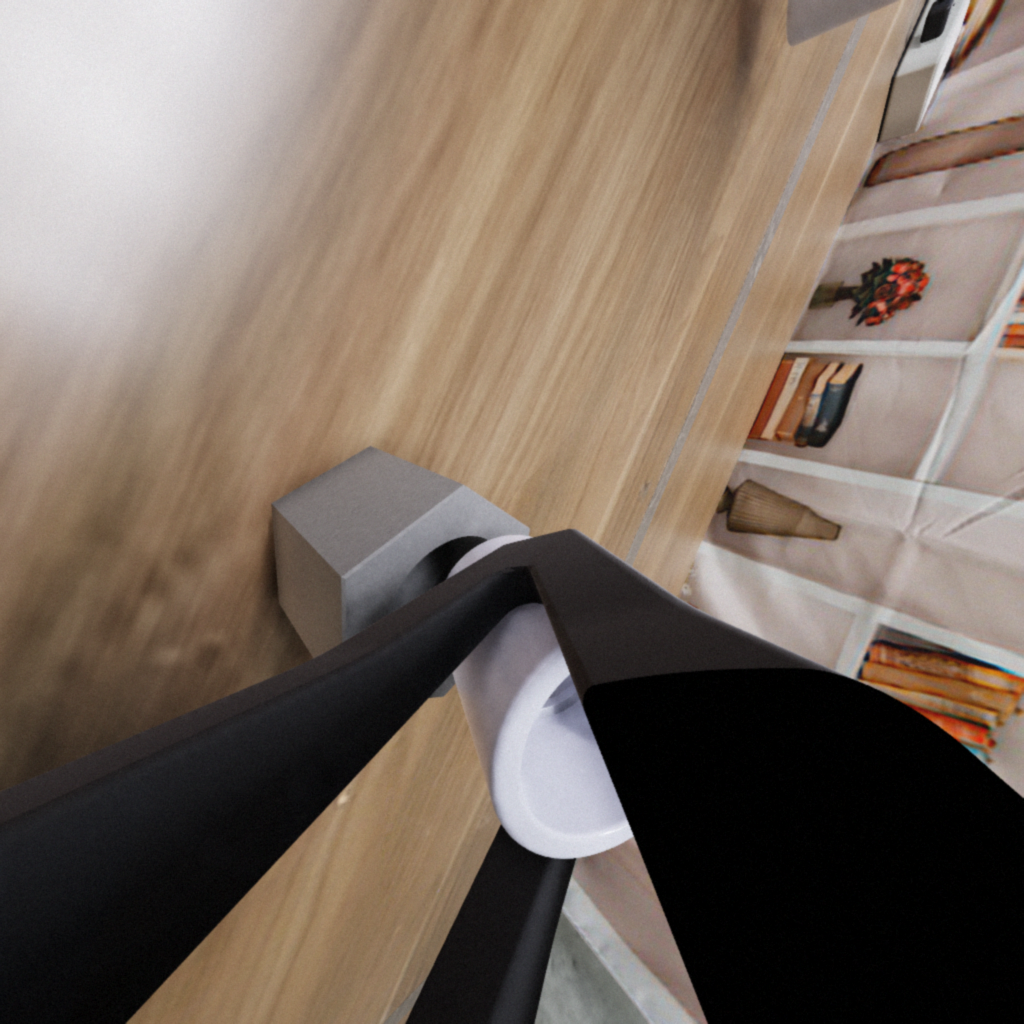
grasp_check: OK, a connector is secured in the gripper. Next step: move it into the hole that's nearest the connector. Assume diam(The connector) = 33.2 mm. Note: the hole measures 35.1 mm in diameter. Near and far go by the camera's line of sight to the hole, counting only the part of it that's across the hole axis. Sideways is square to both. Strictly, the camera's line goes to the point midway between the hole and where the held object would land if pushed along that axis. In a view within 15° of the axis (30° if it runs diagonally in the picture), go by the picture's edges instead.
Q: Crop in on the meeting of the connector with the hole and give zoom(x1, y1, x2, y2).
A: zoom(280, 400, 640, 760)
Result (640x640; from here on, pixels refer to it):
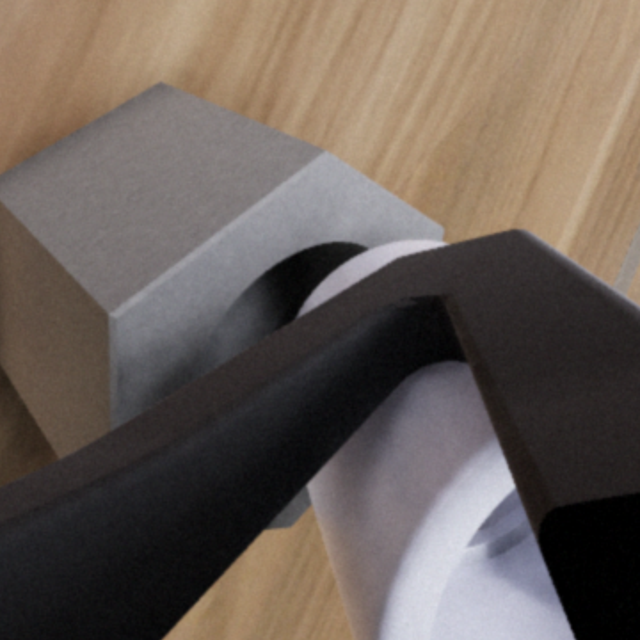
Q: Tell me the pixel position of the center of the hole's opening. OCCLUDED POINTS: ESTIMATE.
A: (308, 361)
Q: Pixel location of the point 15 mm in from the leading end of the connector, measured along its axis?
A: (449, 414)
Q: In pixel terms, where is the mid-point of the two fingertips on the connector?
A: (521, 402)
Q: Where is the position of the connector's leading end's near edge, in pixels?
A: (319, 279)
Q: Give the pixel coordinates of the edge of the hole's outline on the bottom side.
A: (225, 477)
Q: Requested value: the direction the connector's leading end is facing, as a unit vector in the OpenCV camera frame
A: [-0.34, -0.17, 0.93]
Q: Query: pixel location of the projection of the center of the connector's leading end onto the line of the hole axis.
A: (360, 402)
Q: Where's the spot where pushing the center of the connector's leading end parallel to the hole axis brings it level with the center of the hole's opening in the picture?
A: (351, 323)
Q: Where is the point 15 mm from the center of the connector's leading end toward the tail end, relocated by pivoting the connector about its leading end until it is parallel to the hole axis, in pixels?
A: (495, 419)
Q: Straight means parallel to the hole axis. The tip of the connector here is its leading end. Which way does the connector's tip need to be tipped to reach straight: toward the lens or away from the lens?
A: Toward the lens, by 28°.
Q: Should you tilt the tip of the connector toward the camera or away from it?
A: toward
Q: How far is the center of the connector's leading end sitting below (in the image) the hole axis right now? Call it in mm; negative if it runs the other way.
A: -8
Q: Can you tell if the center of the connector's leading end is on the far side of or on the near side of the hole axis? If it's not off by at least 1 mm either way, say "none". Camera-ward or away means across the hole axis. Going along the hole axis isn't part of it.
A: Far side
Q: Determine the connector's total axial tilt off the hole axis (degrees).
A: 29
